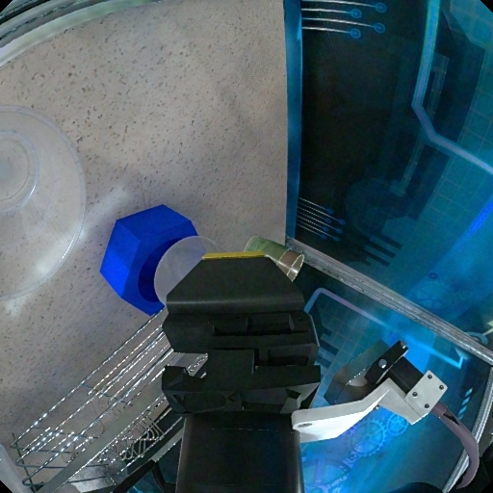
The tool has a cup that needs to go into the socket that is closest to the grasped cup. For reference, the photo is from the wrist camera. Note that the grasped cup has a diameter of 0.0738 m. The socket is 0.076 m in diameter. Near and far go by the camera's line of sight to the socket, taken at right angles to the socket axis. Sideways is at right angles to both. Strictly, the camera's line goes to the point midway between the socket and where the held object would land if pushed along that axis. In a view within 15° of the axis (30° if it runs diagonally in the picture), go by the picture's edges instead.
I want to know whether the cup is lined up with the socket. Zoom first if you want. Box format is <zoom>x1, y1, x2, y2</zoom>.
<zoom>100, 180, 260, 340</zoom>
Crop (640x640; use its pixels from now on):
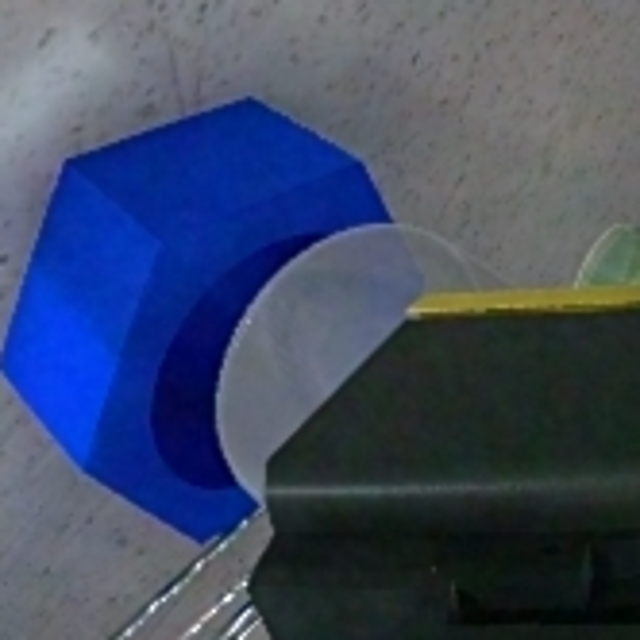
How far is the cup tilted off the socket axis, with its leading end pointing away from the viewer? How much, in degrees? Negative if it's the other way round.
15.0
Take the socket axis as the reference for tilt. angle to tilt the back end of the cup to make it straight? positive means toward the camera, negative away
-15.0°
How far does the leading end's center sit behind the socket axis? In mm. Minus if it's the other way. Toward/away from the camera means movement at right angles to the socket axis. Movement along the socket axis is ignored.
-14
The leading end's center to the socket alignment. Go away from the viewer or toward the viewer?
Away
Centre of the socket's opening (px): [273, 367]
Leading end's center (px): [361, 377]
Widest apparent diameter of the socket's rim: 292 px
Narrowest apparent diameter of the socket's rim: 178 px
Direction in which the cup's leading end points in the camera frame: [-0.70, -0.33, 0.63]
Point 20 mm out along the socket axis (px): [324, 408]
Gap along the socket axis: 32 mm
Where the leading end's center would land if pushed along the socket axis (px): [274, 311]
